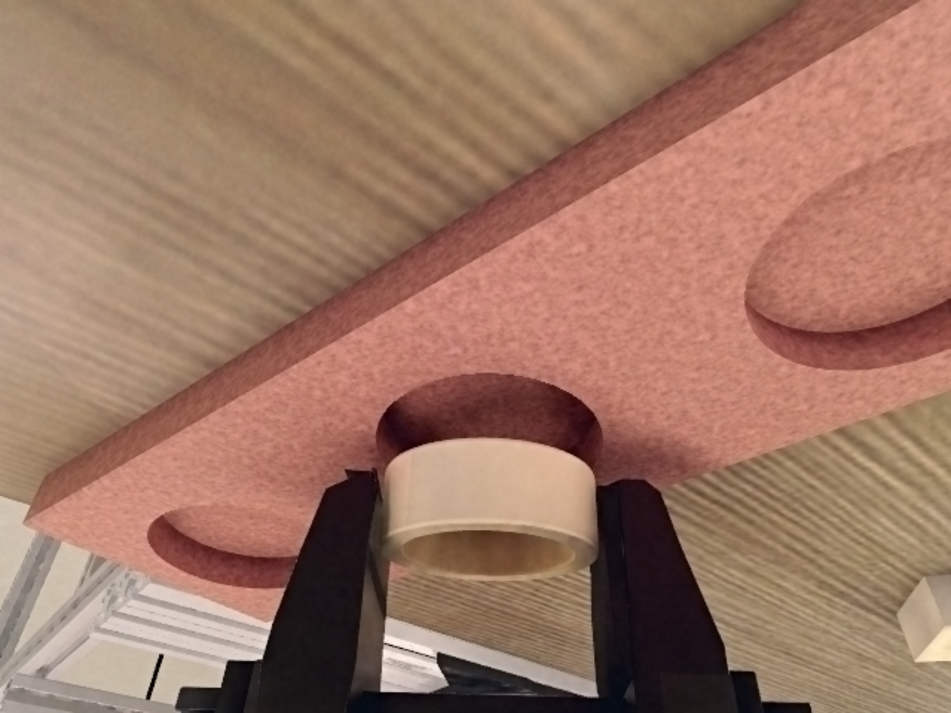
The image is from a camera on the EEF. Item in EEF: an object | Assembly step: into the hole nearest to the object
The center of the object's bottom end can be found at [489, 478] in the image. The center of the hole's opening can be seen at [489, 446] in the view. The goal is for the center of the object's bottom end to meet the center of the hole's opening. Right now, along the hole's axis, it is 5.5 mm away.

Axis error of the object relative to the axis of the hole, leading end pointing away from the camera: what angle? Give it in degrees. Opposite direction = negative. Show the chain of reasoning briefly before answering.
Leading end at [489, 478]
10 mm back along its center line: [488, 528]
If it were straight, that would be at [489, 524]
The difference has a component of 5.2 px farther from the camera
At about 2.61 px/mm, that's 5.2 / 2.61 = 2.0 mm
Its rear end leans asin(2.0 / 10) = 12° that way, so its leading end points closer to the camera
=> -12
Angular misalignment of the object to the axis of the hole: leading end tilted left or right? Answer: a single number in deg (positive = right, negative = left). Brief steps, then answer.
Leading end at [489, 478]
10 mm back along its center line: [488, 528]
If it were straight, that would be at [489, 524]
The difference has a component of 1.0 px left
At about 5.36 px/mm, that's 1.0 / 5.36 = 0.2 mm
Its rear end leans asin(0.2 / 10) = 1° that way, so its leading end points right
=> 1
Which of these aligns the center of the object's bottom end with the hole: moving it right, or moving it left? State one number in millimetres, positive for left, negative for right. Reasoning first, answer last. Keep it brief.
Leading end at [489, 478], hole at [489, 446]
Gap along the axis ≈ 5.5 mm
Pushed straight in, it lands at [489, 454]
Its miss has a component of 0.6 px right
Scale that way ≈ 5.04 px/mm
Offset = 0.6 / 5.04 = 0.1 mm
=> 0.1
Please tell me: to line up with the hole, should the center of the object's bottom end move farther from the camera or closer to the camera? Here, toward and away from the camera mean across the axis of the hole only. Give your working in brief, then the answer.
Leading end at [489, 478], hole at [489, 446]
Gap along the axis ≈ 5.5 mm
Pushed straight in, it lands at [489, 454]
Its miss has a component of 8.1 px farther from the camera
Scale that way ≈ 2.85 px/mm
Offset = 8.1 / 2.85 = 2.8 mm
=> Closer
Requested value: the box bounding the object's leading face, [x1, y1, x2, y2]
[386, 436, 594, 510]
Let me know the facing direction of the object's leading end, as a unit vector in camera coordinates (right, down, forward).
[0.03, -0.86, 0.50]
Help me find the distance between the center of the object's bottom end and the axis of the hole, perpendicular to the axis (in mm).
2.8 mm
